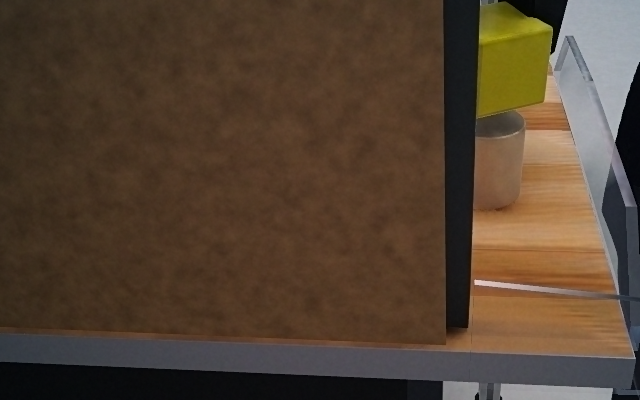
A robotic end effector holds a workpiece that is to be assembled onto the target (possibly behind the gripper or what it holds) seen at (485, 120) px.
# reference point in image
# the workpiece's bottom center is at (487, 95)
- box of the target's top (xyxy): [446, 103, 525, 138]
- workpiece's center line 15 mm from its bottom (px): (490, 56)
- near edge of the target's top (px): (484, 137)
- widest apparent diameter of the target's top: 80 px
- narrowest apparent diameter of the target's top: 34 px
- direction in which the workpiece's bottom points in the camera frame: [0.03, 0.85, 0.53]
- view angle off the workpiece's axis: 65°
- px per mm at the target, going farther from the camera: 1.2
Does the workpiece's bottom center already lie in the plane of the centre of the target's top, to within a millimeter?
no
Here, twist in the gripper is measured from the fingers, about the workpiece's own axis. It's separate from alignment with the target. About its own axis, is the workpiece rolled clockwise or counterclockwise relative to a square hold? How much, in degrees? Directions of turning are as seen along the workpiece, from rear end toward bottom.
8° counterclockwise
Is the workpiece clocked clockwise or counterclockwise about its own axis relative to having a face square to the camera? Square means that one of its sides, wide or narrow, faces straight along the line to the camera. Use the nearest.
counterclockwise
